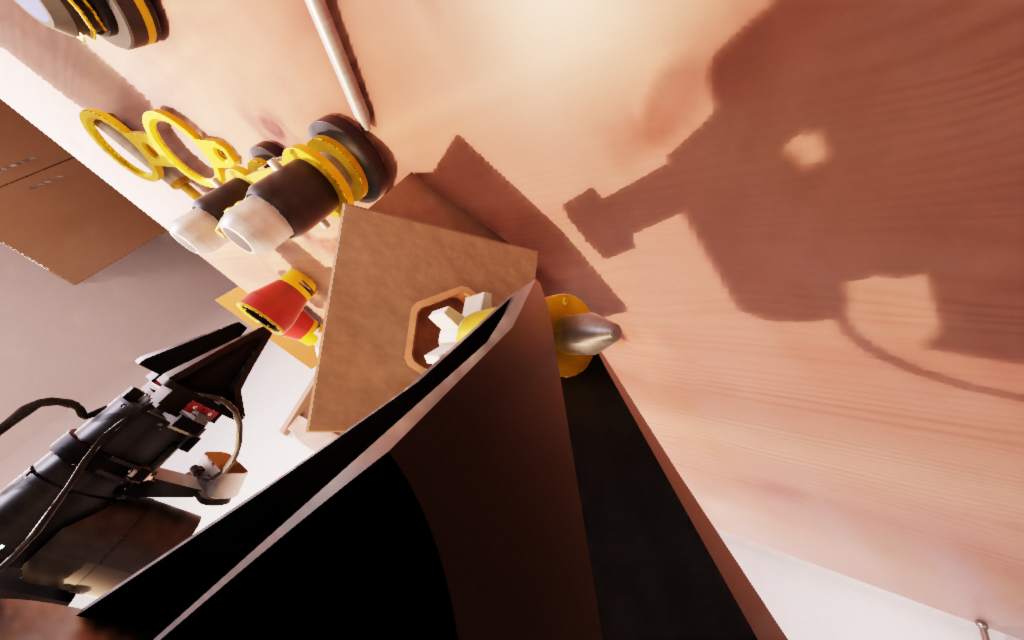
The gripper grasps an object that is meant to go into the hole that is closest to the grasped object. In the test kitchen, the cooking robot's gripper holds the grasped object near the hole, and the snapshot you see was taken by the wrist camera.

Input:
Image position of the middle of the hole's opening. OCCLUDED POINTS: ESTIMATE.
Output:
[458, 338]

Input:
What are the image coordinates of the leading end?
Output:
[463, 340]

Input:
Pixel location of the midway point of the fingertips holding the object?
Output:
[554, 311]

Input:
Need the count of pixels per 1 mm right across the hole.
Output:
2.3

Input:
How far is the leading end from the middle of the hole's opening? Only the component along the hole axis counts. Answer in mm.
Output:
Hard to tell when looking along the axis: about 7 to 21 mm. A side view would settle it.

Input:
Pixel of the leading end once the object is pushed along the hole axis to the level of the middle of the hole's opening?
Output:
[457, 340]

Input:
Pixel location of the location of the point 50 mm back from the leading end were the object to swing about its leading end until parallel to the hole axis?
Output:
[514, 345]

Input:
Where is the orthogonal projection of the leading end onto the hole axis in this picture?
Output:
[464, 339]

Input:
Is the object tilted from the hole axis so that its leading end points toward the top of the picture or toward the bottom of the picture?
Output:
Down

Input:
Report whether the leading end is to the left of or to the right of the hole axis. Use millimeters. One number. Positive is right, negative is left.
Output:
0

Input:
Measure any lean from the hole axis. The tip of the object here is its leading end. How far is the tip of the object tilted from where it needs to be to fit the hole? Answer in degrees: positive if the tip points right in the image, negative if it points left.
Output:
-8°

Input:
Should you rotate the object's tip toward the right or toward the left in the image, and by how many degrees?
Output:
Toward the right, 8°
